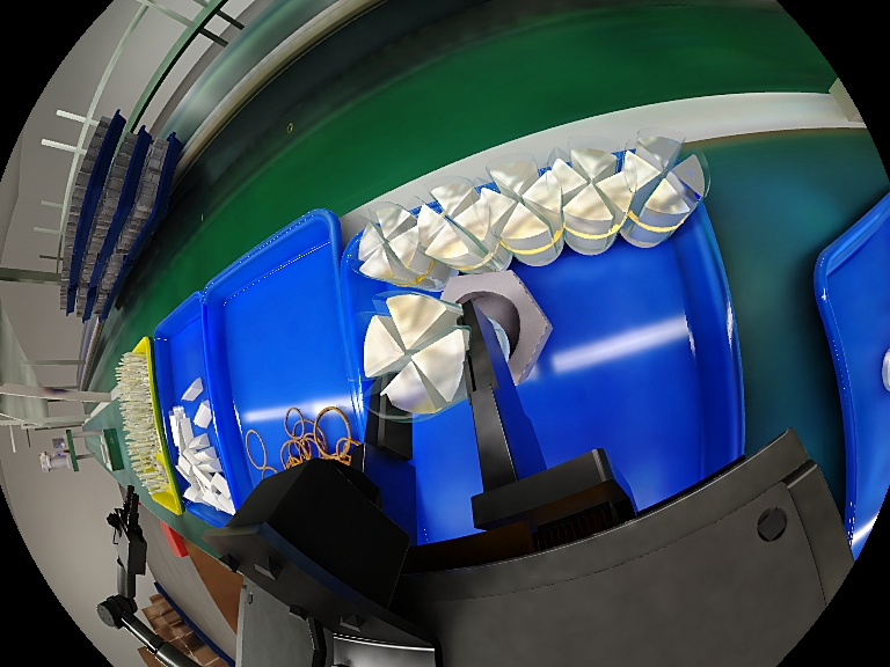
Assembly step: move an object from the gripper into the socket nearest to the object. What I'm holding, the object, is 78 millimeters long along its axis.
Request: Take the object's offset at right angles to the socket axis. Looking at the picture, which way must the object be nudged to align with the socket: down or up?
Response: Up
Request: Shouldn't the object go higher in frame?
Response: Yes
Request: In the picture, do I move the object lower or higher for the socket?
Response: Move it higher in the picture.
